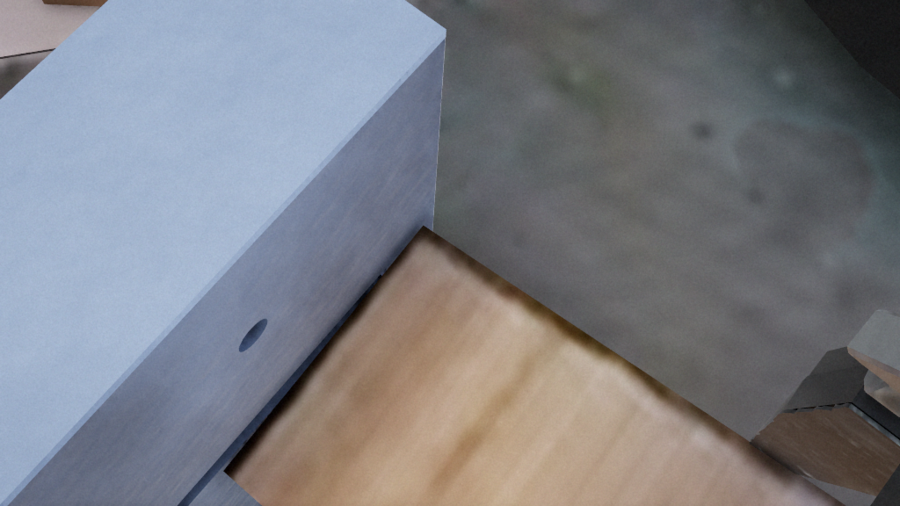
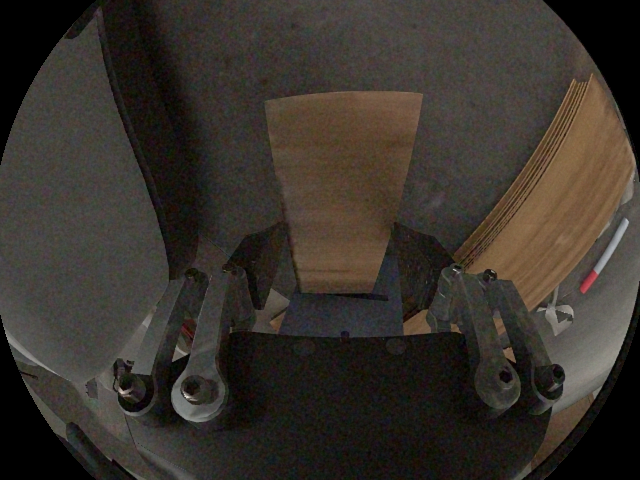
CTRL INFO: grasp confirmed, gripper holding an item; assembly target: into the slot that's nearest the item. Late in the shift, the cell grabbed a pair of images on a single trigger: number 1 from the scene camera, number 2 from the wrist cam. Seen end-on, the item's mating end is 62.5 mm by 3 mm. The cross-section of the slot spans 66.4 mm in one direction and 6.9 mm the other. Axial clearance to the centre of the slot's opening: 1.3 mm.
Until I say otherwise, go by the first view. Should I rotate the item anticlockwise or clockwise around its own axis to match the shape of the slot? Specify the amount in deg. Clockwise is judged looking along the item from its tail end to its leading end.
Clockwise, 9°
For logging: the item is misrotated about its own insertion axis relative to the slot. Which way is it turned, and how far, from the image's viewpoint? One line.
counterclockwise 9 degrees
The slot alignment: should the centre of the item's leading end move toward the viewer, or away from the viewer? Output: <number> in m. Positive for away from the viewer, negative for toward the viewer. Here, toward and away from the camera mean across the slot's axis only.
-0.0004
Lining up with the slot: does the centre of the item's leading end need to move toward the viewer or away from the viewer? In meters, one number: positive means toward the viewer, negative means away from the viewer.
0.0004
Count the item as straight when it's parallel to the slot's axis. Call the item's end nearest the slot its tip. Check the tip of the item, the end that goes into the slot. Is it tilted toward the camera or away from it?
Away from it
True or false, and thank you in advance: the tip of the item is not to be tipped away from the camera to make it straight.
True
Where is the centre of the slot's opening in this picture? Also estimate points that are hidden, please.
[278, 396]
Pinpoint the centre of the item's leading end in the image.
[327, 347]
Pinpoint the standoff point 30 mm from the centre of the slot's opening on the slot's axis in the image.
[396, 492]
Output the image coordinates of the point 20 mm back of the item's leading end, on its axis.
[400, 404]
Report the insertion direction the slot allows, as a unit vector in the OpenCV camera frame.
[-0.78, -0.59, 0.19]
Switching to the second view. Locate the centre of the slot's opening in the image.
[350, 294]
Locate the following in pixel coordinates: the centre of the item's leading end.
[335, 292]
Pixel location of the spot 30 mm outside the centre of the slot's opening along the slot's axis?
[353, 268]
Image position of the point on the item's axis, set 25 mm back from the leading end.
[336, 277]
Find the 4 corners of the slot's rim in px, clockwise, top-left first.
[313, 286], [388, 295], [388, 301], [312, 292]
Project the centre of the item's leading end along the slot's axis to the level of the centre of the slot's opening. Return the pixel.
[335, 294]
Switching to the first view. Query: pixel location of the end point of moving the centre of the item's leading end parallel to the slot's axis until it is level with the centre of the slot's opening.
[322, 343]
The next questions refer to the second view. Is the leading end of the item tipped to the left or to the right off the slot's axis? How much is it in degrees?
Left, 1°
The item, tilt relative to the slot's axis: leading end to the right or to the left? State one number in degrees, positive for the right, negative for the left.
-1
